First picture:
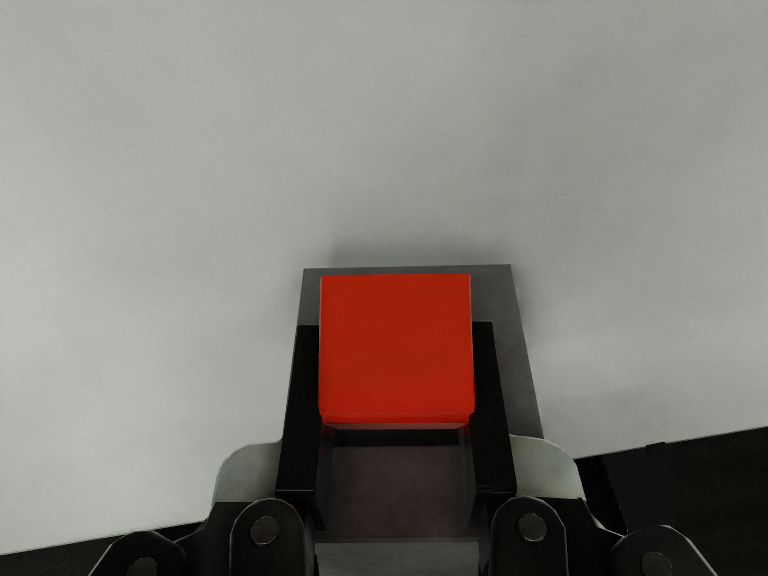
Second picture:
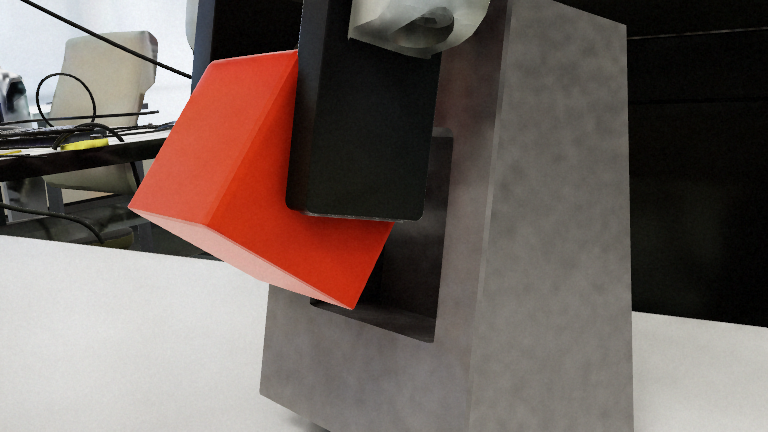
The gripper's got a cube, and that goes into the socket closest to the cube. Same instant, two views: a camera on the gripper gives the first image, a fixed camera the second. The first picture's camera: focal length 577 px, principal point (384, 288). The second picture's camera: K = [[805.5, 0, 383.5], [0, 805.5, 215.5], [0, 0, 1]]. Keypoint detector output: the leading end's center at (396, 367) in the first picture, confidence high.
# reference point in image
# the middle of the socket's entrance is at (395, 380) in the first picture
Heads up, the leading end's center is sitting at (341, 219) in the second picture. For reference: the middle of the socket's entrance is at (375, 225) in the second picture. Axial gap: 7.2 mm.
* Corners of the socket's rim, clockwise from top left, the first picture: (328, 326), (461, 323), (474, 445), (318, 447)
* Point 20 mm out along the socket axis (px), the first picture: (393, 333)
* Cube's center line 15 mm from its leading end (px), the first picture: (396, 357)
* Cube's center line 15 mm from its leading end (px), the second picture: (276, 176)
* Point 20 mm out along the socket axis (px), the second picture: (279, 220)
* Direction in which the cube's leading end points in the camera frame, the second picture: [0.67, 0.46, 0.58]
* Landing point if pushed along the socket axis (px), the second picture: (374, 221)
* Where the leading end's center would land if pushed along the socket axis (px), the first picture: (396, 383)
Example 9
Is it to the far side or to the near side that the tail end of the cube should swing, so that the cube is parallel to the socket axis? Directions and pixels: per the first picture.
Far side
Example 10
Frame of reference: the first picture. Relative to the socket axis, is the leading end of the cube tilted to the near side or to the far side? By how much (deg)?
25 deg to the far side
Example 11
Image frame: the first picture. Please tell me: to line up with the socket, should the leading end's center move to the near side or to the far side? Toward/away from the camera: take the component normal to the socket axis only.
Far side
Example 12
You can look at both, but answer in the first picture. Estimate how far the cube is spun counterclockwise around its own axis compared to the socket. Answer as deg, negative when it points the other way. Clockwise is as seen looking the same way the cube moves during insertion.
0
